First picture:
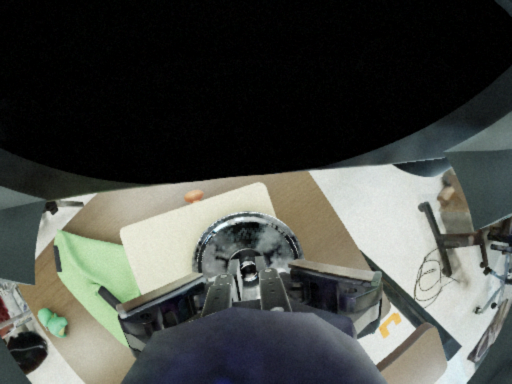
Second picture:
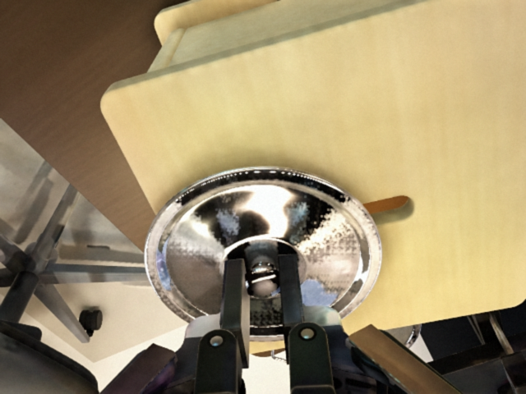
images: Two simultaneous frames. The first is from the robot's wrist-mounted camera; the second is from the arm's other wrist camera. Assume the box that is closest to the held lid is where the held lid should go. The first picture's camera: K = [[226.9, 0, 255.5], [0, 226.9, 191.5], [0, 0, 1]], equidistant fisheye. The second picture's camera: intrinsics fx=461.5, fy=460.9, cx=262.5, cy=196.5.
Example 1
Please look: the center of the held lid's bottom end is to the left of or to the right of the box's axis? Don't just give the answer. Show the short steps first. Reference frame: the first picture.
Leading end at (248, 267), box at (212, 285)
Gap along the axis ≈ 7.5 mm
Pushed straight on, it lands at (248, 265)
Its miss has a component of 31.4 px right
Scale that way ≈ 1.12 px/mm
Offset = 31.4 / 1.12 = 28.0 mm
Final answer: Right
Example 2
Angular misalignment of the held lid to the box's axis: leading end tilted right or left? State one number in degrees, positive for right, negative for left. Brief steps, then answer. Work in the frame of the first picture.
Leading end at (248, 267)
10 mm back along its center line: (248, 270)
If it were straight, that would be at (248, 271)
The difference has a component of 0.1 px left
At about 1.23 px/mm, that's 0.1 / 1.23 = 0.1 mm
Its tail end leans asin(0.1 / 10) = 1° that way, so its leading end points right
Final answer: 1
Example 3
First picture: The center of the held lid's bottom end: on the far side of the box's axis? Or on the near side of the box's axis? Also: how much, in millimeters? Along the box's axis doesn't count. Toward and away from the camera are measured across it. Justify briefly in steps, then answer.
The first picture: leading end at (248, 267), box at (212, 285)
The second picture: leading end at (263, 263), box at (344, 217)
Let g be the gap along the axis, d the offset away from the first picture's camera, and s the offset to the right in the first picture
s ≈ 28.0 mm
In the first picture it looks -25.1 mm out along the axis: 0.38 g + 0.91 d - 0.16 s = -25.1
In the second picture it looks 11.2 mm out along the axis: 0.62 g - 0.68 d - 0.39 s = 11.2
Solving: g = 7.4 mm, d = -25.8 mm
Final answer: 25.8 mm to the near side
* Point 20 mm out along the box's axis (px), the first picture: (209, 293)
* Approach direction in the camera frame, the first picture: [-0.05, 0.05, 1.00]
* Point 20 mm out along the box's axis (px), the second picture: (352, 250)
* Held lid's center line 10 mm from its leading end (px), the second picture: (263, 281)
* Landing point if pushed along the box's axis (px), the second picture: (263, 251)
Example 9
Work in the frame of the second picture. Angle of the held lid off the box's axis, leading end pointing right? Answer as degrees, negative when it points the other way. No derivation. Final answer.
0
